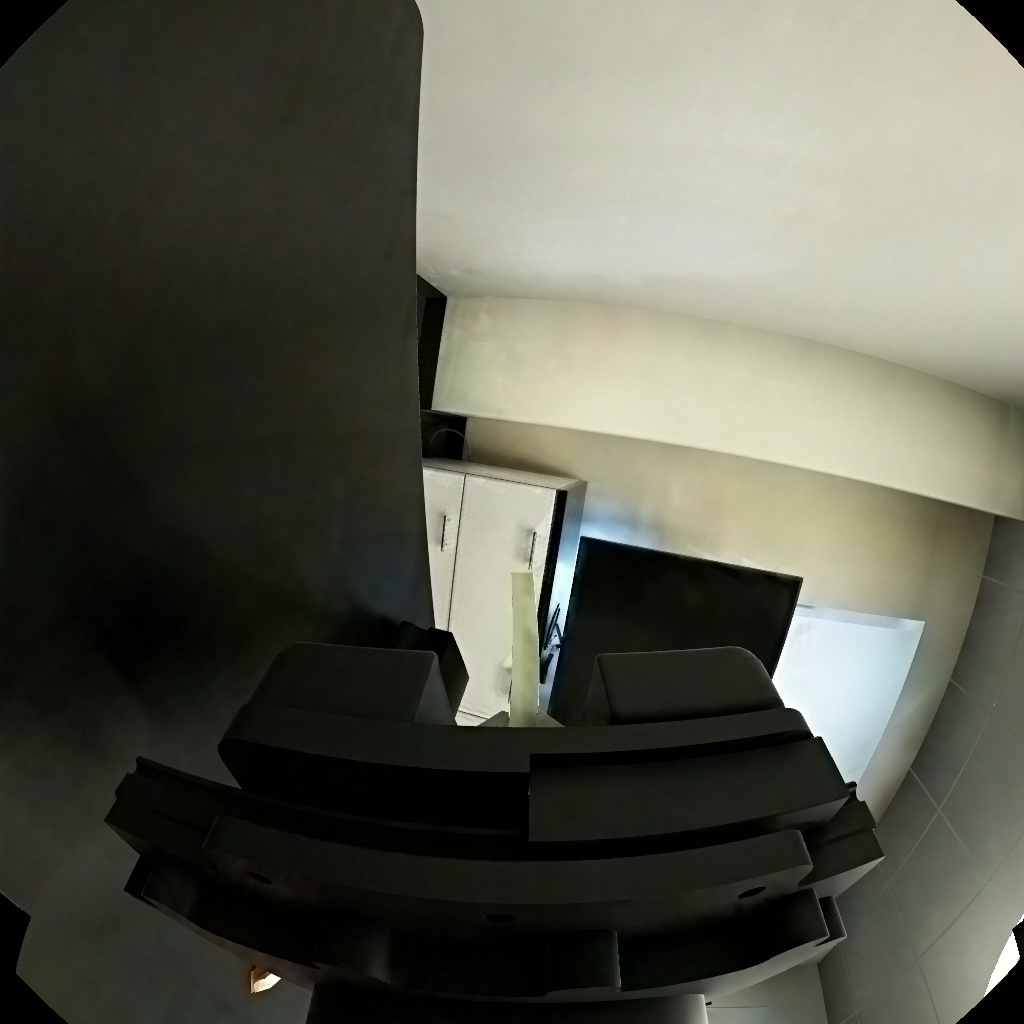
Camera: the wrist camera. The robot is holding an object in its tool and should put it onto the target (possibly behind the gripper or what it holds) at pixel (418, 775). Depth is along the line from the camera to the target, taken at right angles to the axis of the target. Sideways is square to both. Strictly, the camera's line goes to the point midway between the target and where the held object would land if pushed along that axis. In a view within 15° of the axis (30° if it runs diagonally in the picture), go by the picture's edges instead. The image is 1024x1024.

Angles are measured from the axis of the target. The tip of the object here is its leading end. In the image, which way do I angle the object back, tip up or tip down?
Tip up
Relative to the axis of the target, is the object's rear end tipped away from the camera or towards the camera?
Away
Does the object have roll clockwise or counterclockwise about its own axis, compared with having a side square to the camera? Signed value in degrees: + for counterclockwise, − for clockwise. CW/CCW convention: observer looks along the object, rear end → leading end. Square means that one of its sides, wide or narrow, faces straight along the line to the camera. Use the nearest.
-22
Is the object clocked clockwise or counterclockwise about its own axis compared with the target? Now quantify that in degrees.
Clockwise, 3 degrees
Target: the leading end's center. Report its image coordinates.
[510, 698]
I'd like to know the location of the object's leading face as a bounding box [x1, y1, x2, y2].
[505, 572, 514, 801]
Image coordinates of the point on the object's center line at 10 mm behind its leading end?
[534, 698]
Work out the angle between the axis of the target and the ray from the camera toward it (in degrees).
73 degrees
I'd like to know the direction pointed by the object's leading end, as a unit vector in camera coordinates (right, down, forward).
[-1.00, 0.00, 0.03]
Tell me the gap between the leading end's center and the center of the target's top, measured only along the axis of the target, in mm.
32.5 mm
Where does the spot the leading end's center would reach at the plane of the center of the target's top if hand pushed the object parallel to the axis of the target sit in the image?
[440, 680]
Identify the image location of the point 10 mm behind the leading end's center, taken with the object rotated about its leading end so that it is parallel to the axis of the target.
[533, 703]
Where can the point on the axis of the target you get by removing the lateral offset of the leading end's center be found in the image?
[487, 796]
